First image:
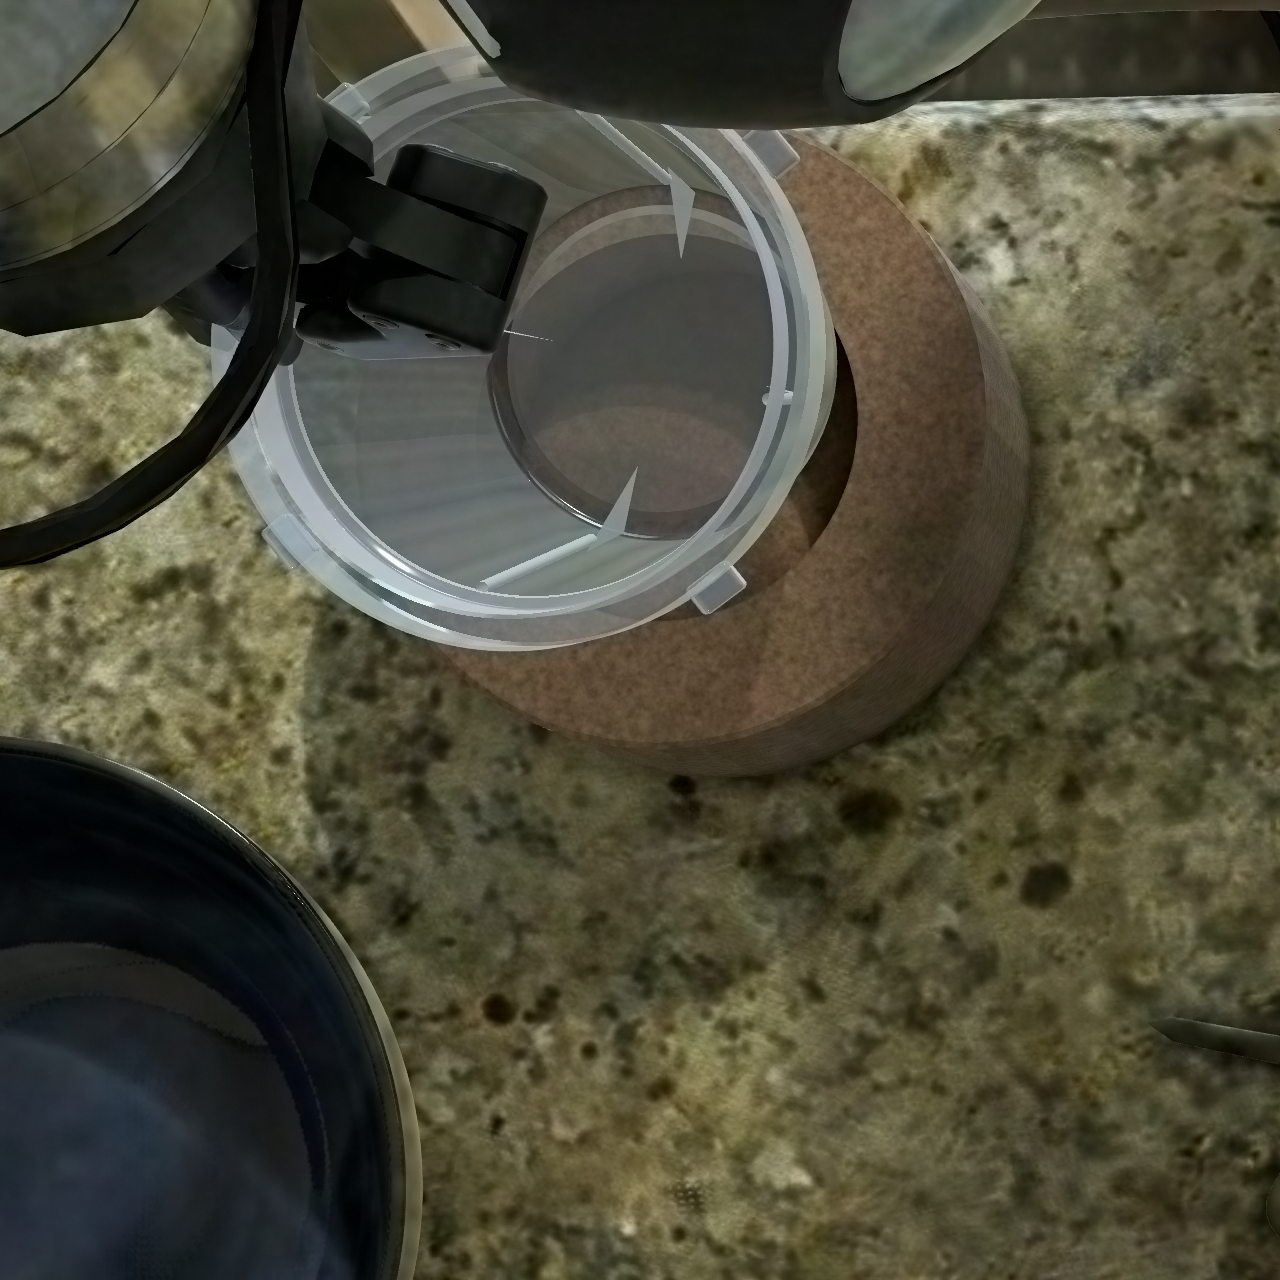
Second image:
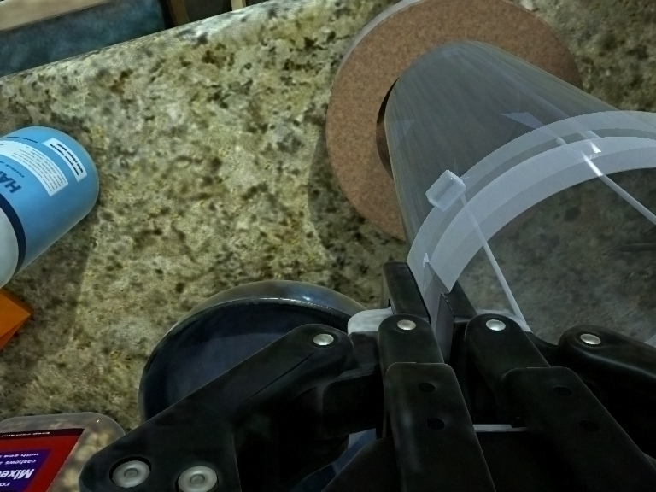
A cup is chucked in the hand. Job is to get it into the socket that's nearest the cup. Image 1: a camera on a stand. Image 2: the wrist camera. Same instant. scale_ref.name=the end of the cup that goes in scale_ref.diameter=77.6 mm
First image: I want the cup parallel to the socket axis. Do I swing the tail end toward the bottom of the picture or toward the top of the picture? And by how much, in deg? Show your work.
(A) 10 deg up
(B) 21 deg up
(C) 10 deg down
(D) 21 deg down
Leading end at x=662, y=363
50 mm back along its center line: x=619, y=358
If it were straight, that would be at x=602, y=314
The difference has a component of 43.9 px toward the bottom of the picture
At about 5.11 px/mm, that's 43.9 / 5.11 = 8.6 mm
Its tail end leans asin(8.6 / 50) = 10° that way, so its leading end points toward the top of the picture
Final answer: A
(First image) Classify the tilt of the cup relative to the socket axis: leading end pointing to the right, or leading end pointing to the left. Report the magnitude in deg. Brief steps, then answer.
Leading end at x=662, y=363
50 mm back along its center line: x=619, y=358
If it were straight, that would be at x=602, y=314
The difference has a component of 16.7 px to the right
At about 5.05 px/mm, that's 16.7 / 5.05 = 3.3 mm
Its tail end leans asin(3.3 / 50) = 4° that way, so its leading end points to the left
Final answer: 4 deg left
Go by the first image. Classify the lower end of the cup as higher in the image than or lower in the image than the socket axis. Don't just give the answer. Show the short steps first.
Leading end at x=662, y=363, socket at x=664, y=426
Gap along the axis ≈ 10.3 mm
Pushed straight in, it lands at x=673, y=373
Its miss has a component of 52.8 px toward the top of the picture
Scale that way ≈ 4.79 px/mm
Offset = 52.8 / 4.79 = 11.0 mm
Final answer: higher
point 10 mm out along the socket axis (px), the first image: x=653, y=417
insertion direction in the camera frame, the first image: [0.24, 0.13, 0.96]
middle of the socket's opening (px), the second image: x=453, y=131
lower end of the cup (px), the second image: x=455, y=114
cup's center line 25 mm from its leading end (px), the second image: x=469, y=133
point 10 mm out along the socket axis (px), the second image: x=456, y=136
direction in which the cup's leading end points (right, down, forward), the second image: [-0.07, -0.54, 0.84]
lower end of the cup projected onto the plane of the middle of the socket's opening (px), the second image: x=452, y=110
